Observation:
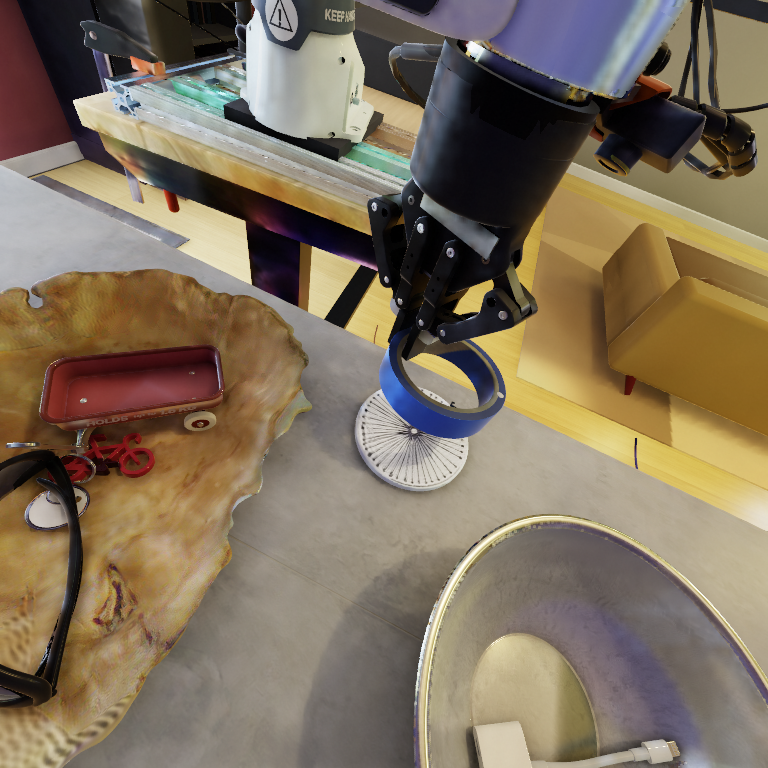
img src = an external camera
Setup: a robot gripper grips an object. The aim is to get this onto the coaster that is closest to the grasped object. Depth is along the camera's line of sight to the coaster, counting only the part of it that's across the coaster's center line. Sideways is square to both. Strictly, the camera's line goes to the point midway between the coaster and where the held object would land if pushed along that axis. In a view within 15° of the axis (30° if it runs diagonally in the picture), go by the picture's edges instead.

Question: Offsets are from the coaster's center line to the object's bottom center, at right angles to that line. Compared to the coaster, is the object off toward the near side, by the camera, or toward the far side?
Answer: Toward the far side, 11.3 mm.
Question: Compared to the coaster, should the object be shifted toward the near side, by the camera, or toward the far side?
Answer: Toward the near side, 11.3 mm.
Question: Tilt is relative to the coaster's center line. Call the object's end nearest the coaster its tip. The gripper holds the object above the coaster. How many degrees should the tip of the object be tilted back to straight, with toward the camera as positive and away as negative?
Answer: -4.9°
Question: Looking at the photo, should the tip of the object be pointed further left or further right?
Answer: It should be pointed further right.
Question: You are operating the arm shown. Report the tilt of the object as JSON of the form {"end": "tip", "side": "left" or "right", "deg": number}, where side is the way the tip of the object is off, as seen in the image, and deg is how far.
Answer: {"end": "tip", "side": "left", "deg": 3.0}
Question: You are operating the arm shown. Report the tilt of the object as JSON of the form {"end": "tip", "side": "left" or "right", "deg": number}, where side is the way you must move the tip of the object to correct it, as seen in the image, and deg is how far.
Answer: {"end": "tip", "side": "right", "deg": 3.0}
